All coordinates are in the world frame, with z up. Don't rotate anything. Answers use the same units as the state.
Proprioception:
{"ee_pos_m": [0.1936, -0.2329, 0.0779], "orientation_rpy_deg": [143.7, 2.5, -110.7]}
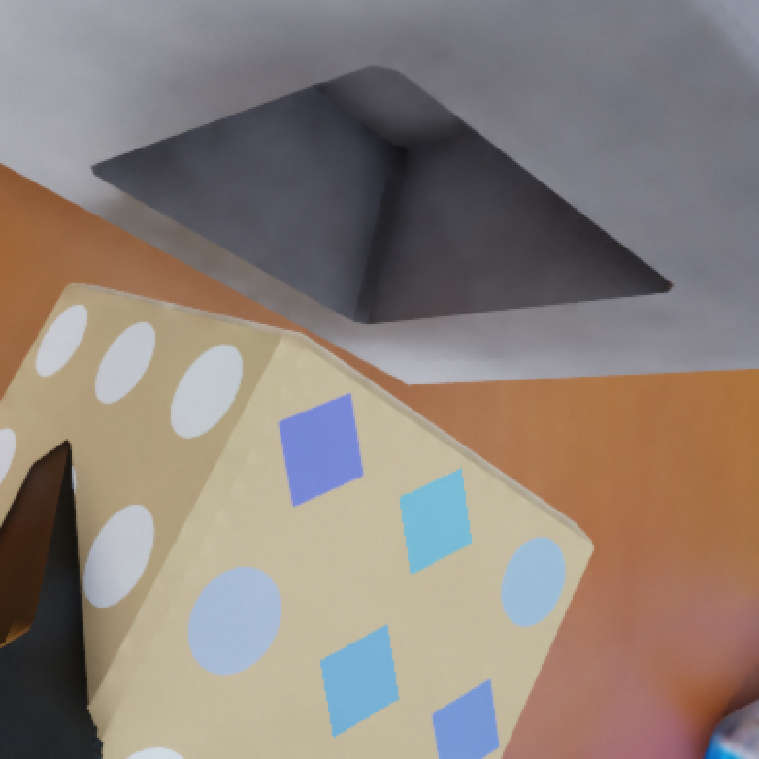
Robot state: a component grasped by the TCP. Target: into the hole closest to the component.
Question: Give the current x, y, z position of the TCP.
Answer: [0.1936, -0.2329, 0.0779]
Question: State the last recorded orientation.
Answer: [143.7, 2.5, -110.7]
